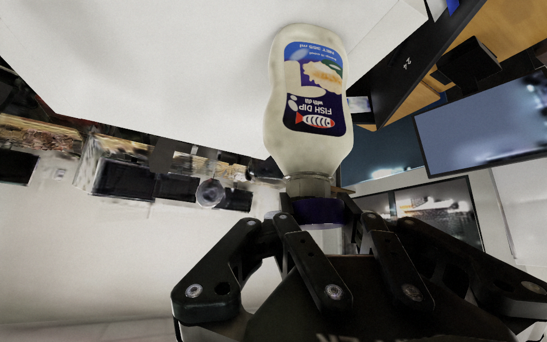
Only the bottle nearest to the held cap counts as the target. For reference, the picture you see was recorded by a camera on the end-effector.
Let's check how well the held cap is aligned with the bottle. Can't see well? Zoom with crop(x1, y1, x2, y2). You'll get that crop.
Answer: crop(270, 150, 380, 260)
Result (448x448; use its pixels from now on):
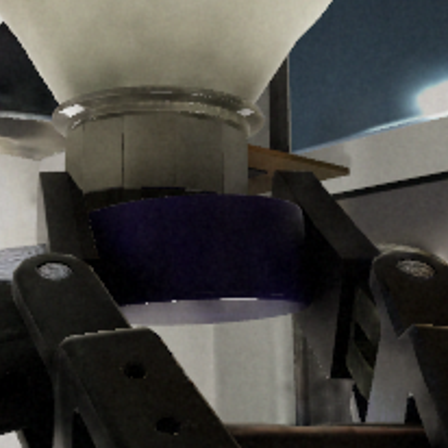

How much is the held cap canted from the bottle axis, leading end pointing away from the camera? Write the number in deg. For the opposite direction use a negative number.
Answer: 1.5

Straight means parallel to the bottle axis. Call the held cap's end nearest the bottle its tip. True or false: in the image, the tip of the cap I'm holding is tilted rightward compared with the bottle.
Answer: False

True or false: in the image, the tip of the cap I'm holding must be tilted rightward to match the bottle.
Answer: True

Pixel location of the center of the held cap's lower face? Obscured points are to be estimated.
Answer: (184, 218)

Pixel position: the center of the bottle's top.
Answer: (155, 207)

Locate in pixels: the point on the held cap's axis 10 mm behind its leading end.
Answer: (189, 274)

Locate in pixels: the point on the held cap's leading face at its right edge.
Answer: (301, 213)

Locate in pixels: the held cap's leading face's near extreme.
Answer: (186, 191)

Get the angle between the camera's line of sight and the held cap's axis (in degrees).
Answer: 77.9

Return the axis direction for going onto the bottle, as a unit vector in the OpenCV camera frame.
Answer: [0.07, -0.94, 0.33]

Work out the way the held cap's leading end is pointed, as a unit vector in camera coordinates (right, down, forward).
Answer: [-0.01, -0.93, 0.36]

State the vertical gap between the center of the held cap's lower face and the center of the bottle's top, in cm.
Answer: 0.3

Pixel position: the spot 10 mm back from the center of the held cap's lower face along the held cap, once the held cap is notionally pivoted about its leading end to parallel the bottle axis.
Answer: (184, 274)

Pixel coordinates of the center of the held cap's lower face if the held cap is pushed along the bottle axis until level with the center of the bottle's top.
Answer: (184, 201)

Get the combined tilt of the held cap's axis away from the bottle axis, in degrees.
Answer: 4.9

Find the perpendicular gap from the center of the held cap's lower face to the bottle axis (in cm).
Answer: 0.8
